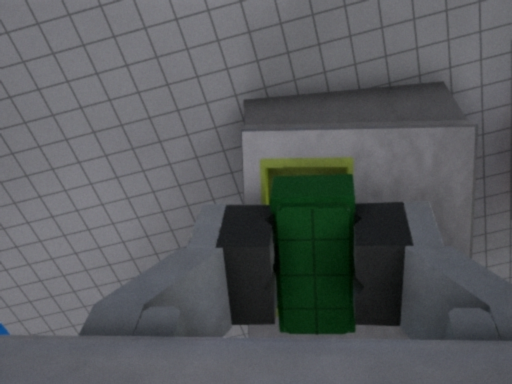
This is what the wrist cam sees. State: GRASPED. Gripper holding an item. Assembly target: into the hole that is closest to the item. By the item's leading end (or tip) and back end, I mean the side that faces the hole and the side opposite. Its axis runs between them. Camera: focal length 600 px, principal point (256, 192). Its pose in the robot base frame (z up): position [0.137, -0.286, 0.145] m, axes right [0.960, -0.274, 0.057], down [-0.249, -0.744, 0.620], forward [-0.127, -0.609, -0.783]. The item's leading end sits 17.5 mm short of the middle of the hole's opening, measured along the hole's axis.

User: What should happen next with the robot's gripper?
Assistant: Swing the item's back end 15° nearer to the camera, pivoting on its leading end. Move the item 1.8 mm to the left and 4.6 mm further from the camera. Then slide it straight in.

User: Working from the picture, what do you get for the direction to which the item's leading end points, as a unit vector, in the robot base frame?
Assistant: [0.09, -0.23, -0.97]

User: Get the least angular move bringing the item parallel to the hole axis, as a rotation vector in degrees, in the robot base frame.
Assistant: [-14, 3, -2]

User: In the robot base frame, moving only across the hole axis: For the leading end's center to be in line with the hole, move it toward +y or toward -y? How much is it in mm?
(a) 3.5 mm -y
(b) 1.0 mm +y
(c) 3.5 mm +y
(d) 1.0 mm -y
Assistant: a

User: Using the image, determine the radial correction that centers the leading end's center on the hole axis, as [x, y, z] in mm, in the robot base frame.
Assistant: [-2.9, -3.5, 1.7]

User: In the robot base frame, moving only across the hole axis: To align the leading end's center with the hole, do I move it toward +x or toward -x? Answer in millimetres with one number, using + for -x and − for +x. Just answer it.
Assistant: 2.9
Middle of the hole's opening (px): (307, 239)
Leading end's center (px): (315, 243)
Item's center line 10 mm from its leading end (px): (314, 270)
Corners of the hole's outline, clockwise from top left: (265, 167), (348, 166), (348, 309), (269, 308)
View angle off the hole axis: 17°
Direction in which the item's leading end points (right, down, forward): [0.10, -0.45, 0.89]
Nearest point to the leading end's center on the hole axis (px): (306, 263)
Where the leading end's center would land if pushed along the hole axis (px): (315, 221)
